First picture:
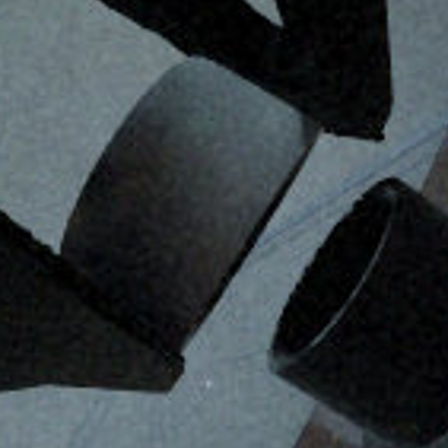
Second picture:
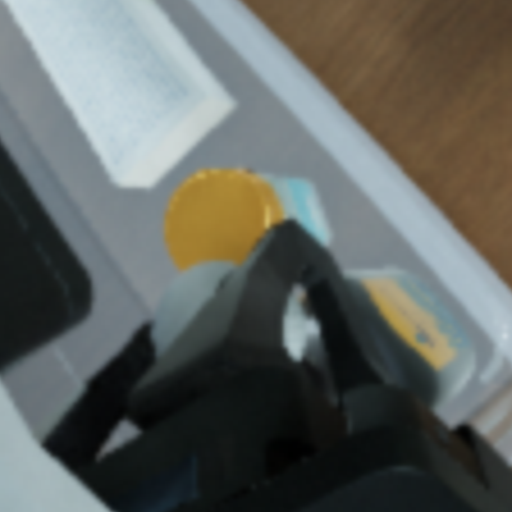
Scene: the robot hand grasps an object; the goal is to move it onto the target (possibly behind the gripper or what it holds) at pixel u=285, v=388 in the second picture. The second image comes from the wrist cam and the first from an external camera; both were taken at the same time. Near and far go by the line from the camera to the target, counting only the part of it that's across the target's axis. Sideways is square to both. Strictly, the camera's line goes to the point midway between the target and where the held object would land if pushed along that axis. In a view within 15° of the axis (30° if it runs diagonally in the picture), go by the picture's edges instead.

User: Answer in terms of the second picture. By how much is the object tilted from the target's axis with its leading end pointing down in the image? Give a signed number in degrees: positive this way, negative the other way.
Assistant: +11.1
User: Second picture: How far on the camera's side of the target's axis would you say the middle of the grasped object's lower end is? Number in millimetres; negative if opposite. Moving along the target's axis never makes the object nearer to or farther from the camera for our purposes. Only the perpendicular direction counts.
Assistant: -3
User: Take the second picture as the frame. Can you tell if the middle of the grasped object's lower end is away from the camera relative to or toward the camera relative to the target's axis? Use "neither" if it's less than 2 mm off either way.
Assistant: Away
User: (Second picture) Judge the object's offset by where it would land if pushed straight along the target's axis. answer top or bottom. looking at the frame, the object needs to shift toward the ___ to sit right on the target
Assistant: bottom
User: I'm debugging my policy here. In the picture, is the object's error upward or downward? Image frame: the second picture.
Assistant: Upward
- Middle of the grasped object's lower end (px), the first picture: [252, 241]
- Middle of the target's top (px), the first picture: [332, 273]
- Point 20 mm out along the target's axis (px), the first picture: [153, 159]
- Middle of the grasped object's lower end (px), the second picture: [246, 334]
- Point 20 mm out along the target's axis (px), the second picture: [246, 403]
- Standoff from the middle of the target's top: 6 mm
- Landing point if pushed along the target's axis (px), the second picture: [257, 331]
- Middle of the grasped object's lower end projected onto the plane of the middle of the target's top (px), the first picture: [295, 269]
